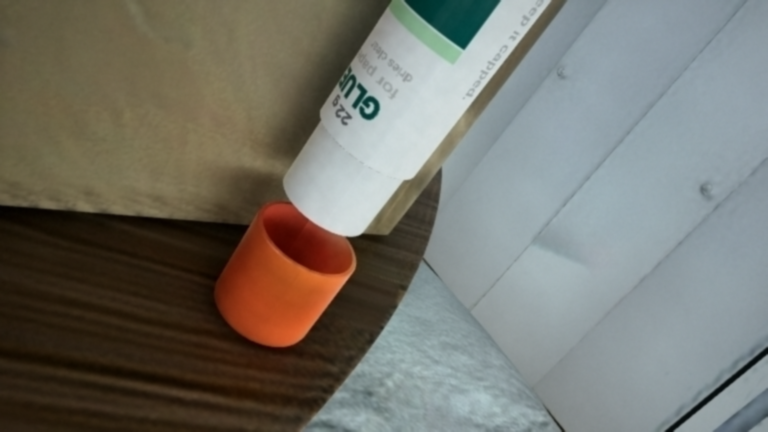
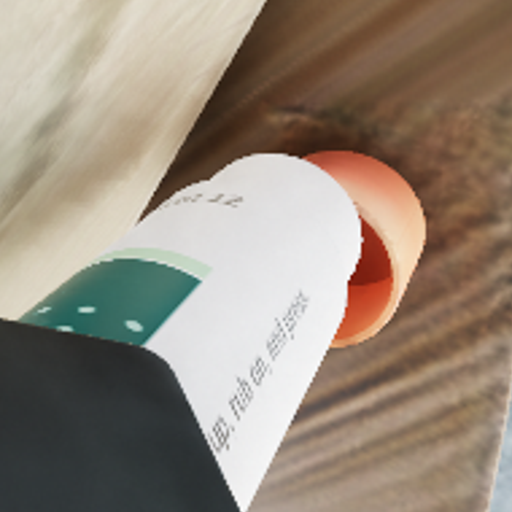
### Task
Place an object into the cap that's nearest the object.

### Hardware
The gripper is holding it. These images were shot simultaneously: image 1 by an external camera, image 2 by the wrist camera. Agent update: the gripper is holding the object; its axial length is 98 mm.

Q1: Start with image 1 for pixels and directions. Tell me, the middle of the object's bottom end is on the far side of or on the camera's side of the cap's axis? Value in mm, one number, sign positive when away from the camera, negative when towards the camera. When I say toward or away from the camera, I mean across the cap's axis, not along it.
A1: 8.2
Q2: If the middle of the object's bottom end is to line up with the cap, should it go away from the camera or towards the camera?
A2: Towards
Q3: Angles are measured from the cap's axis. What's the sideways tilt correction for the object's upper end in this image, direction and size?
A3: Left, 2°
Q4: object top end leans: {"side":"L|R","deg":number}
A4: {"side":"R","deg":2}
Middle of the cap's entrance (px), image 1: [309, 237]
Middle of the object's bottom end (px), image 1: [325, 202]
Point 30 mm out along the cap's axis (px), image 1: [376, 137]
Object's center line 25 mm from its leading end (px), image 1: [382, 122]
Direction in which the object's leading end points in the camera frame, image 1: [-0.56, 0.72, 0.42]
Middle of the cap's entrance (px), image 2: [307, 267]
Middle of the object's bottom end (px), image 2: [276, 229]
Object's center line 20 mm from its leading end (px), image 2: [237, 276]
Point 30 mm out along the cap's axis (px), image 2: [246, 347]
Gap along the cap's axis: 6.1 mm
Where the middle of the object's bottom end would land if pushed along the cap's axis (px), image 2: [287, 217]
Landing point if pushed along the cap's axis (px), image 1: [313, 220]
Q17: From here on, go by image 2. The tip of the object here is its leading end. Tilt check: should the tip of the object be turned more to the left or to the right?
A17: right
